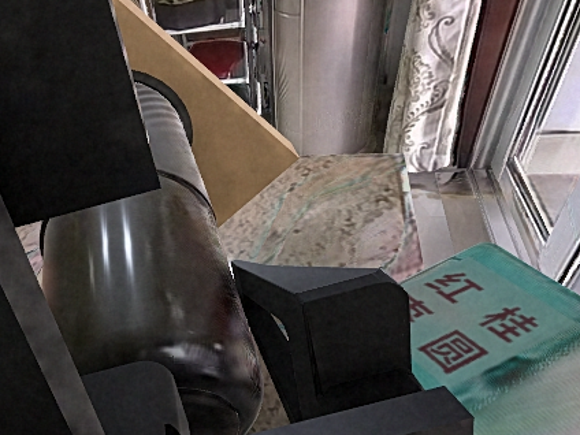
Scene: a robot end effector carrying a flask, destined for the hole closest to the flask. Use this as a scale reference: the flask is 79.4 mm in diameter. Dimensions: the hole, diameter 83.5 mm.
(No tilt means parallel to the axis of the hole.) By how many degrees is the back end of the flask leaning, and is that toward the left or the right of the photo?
4°, toward the right.
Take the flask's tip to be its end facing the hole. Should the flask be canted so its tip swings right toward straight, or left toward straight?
Right
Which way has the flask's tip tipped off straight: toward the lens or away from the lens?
Away from the lens, by 4°.
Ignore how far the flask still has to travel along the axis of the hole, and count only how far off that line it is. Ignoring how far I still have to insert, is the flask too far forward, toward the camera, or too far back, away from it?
It's too far forward.
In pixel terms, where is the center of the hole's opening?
(121, 139)
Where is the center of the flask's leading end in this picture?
(118, 146)
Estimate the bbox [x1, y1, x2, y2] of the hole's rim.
[58, 78, 184, 190]
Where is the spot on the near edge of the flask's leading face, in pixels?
(118, 79)
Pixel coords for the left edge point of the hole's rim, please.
(57, 138)
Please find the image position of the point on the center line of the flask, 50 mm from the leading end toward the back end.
(124, 191)
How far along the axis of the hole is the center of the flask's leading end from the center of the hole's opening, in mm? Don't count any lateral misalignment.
29.8 mm
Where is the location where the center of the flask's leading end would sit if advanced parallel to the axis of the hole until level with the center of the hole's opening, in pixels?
(119, 122)
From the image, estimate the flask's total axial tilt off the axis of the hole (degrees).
5°
